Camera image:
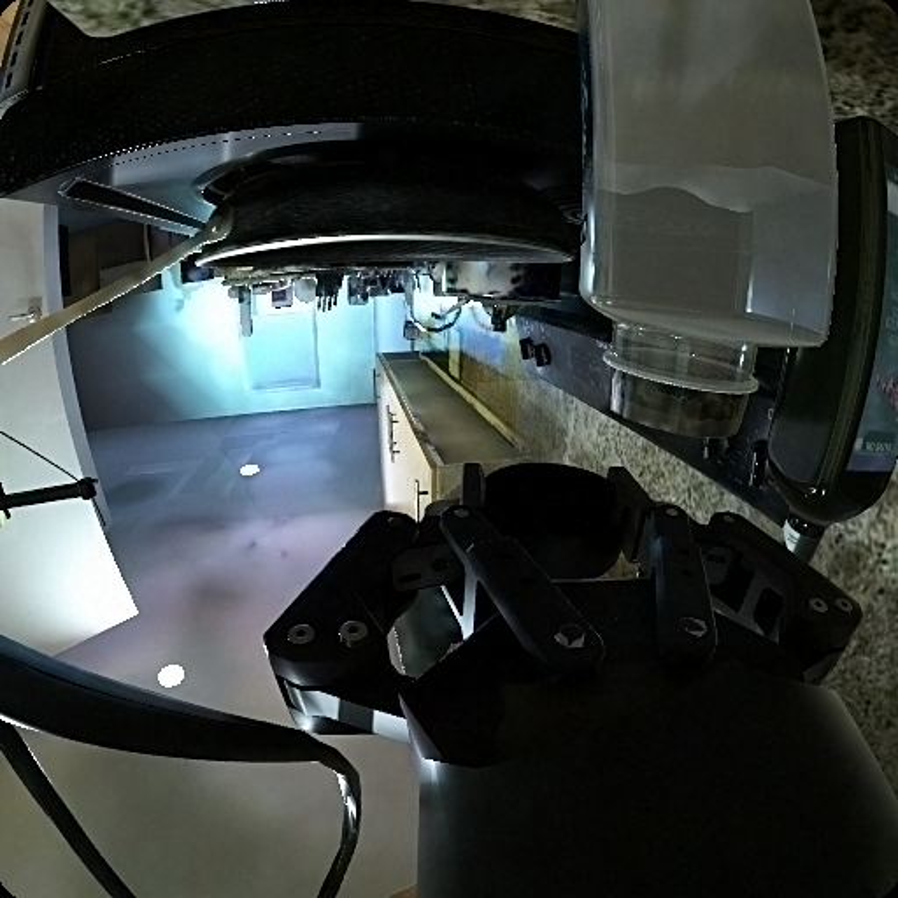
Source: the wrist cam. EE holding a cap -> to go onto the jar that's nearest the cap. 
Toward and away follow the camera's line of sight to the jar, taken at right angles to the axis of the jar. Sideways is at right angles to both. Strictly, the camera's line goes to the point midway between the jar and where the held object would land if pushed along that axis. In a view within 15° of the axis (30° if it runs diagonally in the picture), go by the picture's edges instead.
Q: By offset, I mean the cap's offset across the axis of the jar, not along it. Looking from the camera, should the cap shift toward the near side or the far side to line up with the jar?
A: Far side
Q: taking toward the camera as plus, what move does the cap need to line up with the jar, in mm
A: -18.0 mm
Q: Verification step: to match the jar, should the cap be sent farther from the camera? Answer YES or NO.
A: YES
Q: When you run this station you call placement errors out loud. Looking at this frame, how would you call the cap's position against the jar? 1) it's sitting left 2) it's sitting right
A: 1
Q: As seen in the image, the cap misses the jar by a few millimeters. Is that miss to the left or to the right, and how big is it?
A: To the left, 36.9 mm
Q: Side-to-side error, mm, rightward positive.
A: -36.9 mm
